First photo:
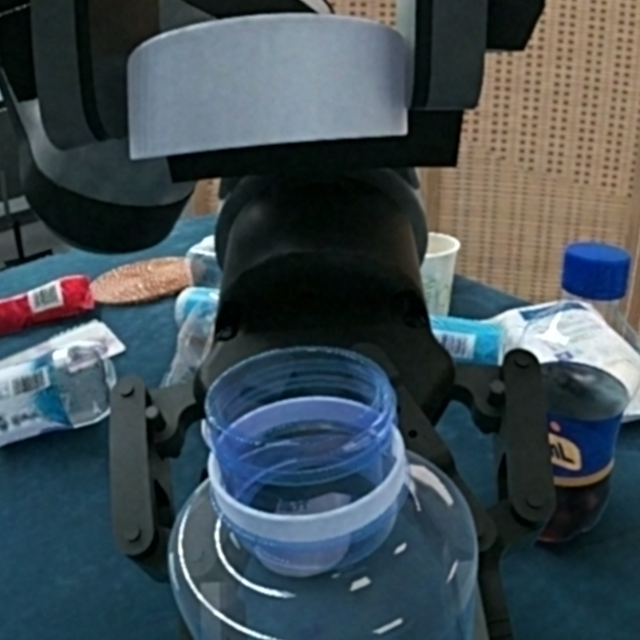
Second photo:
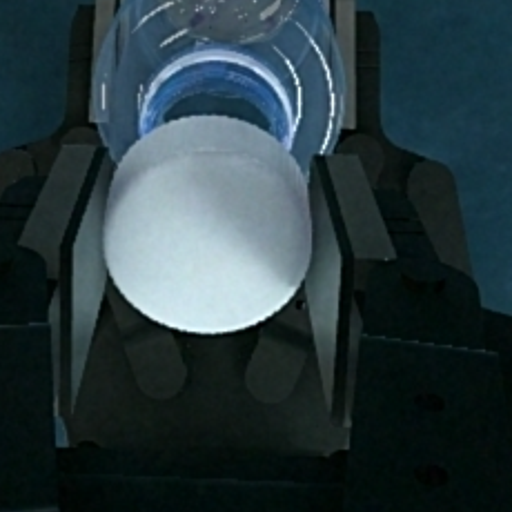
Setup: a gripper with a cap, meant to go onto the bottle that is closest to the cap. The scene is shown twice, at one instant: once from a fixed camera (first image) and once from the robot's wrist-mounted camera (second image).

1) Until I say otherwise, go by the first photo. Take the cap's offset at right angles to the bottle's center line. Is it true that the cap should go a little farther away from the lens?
Yes
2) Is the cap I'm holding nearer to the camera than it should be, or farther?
It's nearer than it should be.
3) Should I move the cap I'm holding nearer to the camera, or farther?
I should move it farther.
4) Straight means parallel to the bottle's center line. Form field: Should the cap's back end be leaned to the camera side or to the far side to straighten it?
The back end should be leaned 5° to the camera side.
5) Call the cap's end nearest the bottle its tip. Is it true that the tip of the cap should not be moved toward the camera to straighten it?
Yes
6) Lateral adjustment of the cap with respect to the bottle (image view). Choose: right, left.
Right
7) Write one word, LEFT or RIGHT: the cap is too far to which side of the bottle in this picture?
LEFT
